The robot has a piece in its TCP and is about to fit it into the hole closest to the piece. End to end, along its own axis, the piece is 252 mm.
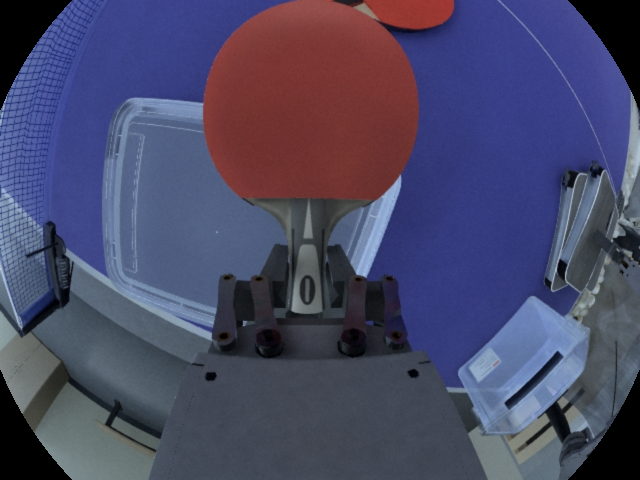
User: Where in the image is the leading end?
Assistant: (307, 305)

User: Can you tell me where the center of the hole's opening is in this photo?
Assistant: (304, 314)

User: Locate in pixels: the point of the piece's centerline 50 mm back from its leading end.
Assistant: (307, 257)

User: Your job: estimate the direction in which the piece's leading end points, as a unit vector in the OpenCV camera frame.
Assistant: [-0.04, 0.92, 0.40]

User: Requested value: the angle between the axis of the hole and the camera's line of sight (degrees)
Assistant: 52 degrees

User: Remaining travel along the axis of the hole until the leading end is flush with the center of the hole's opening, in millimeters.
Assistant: 12 mm

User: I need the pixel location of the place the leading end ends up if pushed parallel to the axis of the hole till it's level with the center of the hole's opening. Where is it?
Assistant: (307, 315)

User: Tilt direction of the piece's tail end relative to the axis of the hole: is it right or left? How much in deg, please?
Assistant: 0 degrees

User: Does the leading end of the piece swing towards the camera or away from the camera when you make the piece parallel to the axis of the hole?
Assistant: towards

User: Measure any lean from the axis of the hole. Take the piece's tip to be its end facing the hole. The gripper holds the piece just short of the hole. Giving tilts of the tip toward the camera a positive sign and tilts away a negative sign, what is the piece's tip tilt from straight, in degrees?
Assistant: -4°
